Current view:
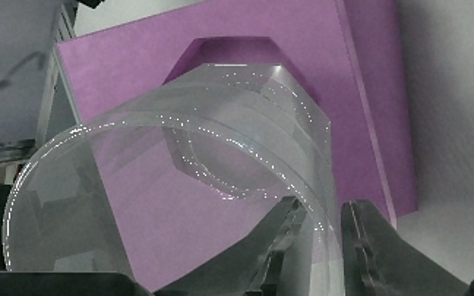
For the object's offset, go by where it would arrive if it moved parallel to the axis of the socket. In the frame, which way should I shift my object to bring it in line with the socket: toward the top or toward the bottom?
top

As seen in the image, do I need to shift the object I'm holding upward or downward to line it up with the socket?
upward

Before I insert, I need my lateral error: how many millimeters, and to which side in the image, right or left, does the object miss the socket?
7 mm, right

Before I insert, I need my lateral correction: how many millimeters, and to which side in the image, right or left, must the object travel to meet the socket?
7 mm, left

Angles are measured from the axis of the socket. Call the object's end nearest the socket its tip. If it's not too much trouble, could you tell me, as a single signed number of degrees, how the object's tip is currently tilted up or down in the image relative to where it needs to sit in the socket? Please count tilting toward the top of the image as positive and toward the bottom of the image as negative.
+10°

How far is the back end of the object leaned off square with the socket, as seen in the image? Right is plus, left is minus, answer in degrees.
2°
